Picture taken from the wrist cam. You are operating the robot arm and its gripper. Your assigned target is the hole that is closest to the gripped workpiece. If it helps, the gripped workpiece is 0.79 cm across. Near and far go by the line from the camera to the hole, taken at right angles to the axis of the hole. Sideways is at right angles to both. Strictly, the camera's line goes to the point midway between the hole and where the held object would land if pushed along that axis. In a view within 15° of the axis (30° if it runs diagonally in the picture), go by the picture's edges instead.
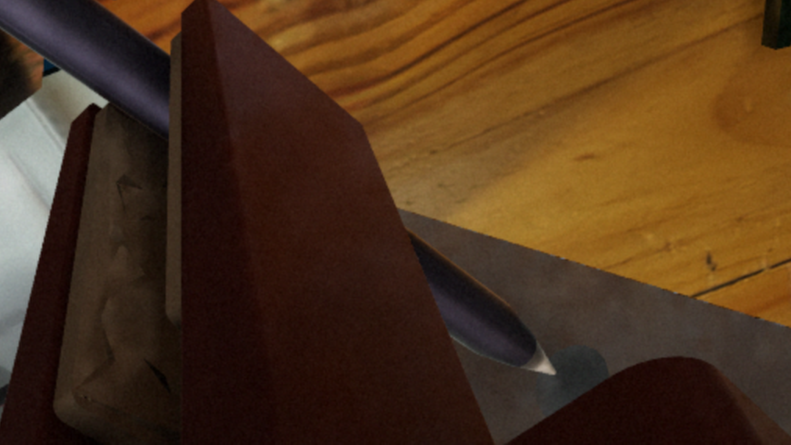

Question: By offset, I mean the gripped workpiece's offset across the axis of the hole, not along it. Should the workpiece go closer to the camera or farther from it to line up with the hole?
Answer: Farther

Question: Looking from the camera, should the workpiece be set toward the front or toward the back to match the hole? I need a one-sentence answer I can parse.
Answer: It should be set toward the back.

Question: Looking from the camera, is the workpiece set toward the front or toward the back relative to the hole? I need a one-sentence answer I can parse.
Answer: It is set toward the front.

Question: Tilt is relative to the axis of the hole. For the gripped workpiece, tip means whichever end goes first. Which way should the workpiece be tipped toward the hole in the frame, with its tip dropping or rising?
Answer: dropping

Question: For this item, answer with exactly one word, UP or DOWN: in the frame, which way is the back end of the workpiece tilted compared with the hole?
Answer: DOWN

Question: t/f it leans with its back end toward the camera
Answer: true
